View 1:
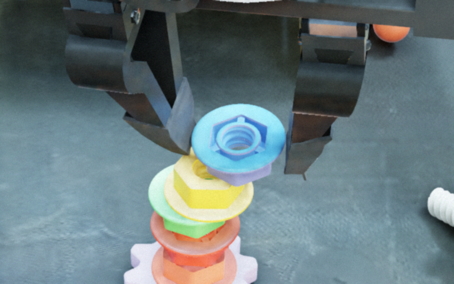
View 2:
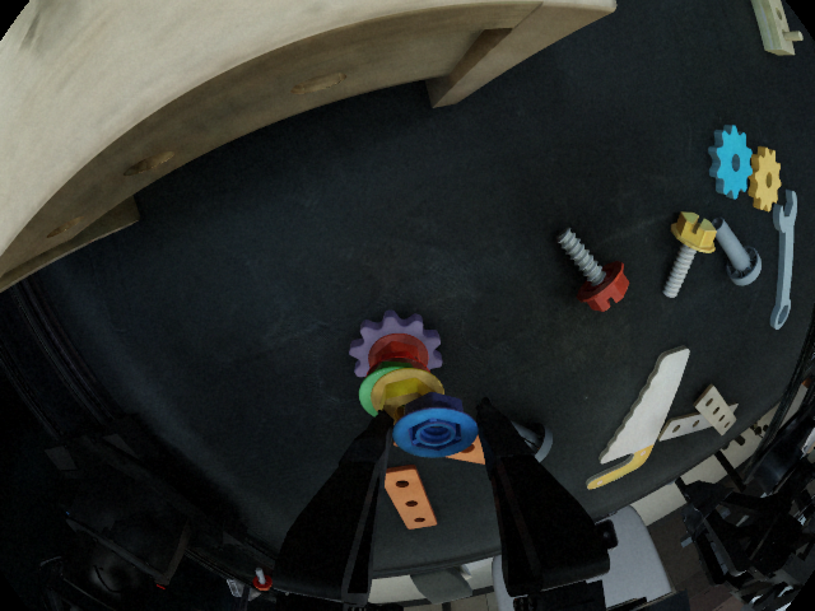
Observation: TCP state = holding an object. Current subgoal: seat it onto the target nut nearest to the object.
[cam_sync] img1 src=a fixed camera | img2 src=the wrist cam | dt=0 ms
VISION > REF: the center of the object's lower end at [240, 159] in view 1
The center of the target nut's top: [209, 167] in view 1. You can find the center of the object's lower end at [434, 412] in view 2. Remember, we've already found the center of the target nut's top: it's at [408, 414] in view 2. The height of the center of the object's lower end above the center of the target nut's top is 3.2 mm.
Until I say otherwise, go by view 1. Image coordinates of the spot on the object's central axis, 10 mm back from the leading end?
[238, 141]

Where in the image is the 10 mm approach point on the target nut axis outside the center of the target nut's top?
[209, 147]

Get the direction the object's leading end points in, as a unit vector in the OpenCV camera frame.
[0.06, 0.68, 0.73]

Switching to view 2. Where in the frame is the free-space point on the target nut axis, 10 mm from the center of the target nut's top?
[409, 431]

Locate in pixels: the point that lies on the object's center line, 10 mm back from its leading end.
[435, 431]

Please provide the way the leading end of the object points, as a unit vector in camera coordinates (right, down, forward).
[0.02, -0.54, 0.84]

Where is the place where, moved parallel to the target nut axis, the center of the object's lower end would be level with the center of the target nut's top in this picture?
[433, 407]

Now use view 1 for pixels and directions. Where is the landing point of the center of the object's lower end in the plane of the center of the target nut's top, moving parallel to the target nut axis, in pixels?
[239, 165]

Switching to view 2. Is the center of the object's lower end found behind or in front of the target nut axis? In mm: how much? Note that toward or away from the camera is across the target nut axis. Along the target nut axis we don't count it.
in front, 3 mm

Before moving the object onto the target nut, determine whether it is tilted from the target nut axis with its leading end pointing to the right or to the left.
right

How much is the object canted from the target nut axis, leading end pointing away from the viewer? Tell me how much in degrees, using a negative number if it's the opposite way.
-6

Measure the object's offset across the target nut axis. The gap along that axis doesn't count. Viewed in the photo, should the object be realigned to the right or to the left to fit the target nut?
Left
